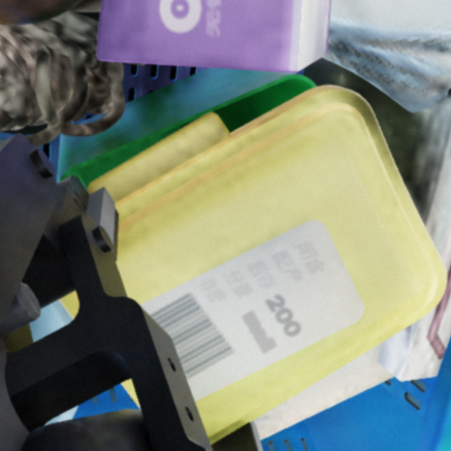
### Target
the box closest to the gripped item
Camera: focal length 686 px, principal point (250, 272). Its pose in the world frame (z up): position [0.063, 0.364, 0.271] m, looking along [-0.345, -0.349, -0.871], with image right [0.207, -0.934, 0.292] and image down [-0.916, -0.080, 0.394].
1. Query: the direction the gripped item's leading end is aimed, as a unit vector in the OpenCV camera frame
[-0.25, -0.34, 0.91]
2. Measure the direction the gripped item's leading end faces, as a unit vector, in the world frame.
[-0.05, -0.06, -1.00]
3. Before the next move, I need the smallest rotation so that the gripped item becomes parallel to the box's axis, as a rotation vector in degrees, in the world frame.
[3, -3, 0]
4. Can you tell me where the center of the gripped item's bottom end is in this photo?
(252, 261)
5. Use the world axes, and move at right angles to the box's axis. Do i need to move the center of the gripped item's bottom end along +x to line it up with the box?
no
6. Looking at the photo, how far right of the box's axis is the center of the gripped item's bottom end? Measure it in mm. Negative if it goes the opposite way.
-0.9
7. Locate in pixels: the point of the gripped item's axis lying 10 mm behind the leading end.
(262, 274)
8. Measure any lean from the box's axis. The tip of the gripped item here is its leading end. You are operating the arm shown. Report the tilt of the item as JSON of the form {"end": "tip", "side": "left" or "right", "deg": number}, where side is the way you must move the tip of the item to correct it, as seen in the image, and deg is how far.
{"end": "tip", "side": "left", "deg": 3}
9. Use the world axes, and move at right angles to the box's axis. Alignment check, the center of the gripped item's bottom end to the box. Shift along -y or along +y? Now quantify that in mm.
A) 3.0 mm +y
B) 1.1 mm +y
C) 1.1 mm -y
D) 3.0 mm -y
C
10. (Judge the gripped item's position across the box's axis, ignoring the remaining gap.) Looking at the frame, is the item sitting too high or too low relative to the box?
Too high
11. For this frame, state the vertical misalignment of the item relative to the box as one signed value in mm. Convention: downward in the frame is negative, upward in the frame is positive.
+0.9 mm
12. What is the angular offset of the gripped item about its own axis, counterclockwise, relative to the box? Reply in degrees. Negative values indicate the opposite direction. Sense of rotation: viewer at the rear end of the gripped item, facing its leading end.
8
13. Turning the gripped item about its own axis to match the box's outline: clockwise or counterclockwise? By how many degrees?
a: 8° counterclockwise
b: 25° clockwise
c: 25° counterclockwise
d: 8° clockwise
d
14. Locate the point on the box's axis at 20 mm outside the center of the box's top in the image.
(238, 242)
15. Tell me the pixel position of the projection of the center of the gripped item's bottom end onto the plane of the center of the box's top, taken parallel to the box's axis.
(217, 217)
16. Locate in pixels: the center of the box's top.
(220, 219)
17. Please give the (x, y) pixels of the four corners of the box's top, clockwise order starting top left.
(42, 179), (312, 63), (366, 253), (138, 360)
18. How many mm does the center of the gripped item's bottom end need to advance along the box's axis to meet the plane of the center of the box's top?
36.0 mm
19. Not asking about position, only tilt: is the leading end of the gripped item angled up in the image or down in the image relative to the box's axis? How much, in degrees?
down, 4°
